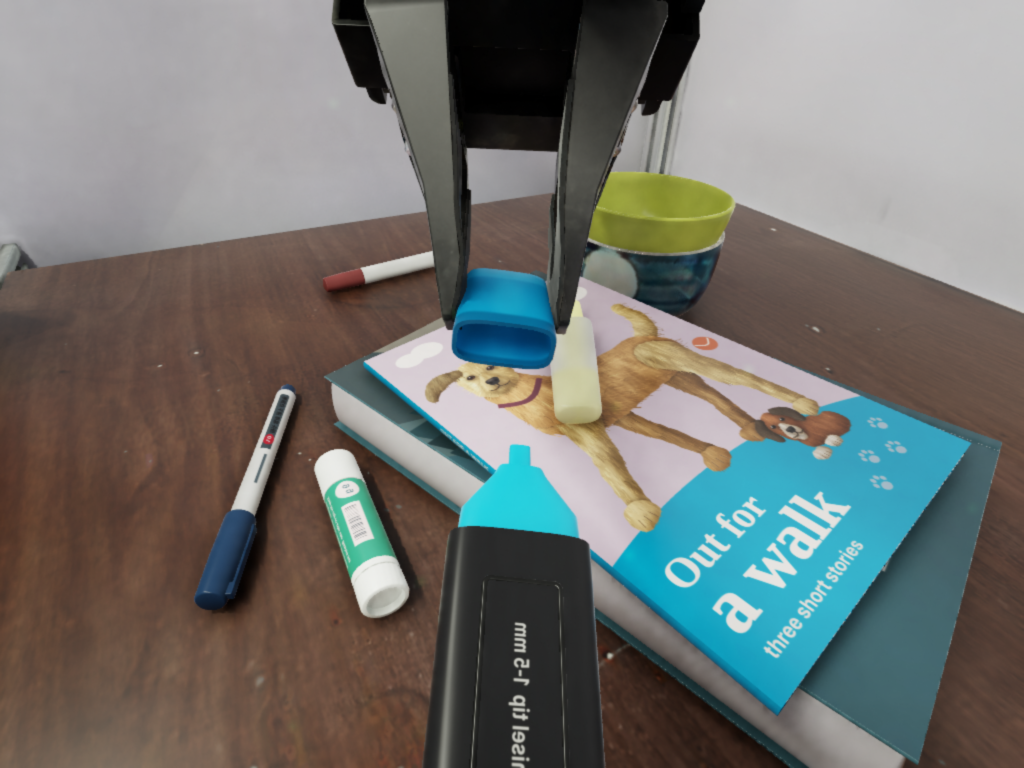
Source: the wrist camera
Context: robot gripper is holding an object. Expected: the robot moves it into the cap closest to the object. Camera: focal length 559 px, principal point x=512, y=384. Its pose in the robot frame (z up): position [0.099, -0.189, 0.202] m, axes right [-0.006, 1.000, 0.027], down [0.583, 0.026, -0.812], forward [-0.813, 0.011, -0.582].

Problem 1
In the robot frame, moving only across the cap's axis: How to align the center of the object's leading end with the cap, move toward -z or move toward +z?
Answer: +z

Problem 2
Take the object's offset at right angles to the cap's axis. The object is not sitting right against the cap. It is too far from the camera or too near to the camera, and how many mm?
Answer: Too far from the camera, by 7.7 mm.

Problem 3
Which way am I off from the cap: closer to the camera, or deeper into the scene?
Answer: Deeper into the scene.
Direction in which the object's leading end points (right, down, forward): [0.03, -0.70, 0.71]
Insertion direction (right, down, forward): [0.01, -0.60, 0.80]

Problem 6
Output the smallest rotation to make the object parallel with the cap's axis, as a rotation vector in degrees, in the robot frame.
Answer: [0, -8, 1]

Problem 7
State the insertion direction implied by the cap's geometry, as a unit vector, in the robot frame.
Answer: [-1.00, 0.00, 0.02]

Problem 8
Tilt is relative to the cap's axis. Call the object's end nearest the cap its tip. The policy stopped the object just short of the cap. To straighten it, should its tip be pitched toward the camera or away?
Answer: Its tip should be pitched away from the camera.

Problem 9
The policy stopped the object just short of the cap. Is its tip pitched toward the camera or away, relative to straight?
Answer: Its tip is pitched toward the camera.
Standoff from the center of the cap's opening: 29.4 mm
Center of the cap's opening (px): x=503, y=345

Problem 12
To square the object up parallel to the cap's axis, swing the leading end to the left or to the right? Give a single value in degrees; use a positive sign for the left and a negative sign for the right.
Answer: 1
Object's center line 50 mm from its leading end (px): x=514, y=687

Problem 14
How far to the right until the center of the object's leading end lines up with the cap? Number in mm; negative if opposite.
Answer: -4.2
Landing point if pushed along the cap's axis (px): x=519, y=369
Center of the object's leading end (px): x=519, y=445
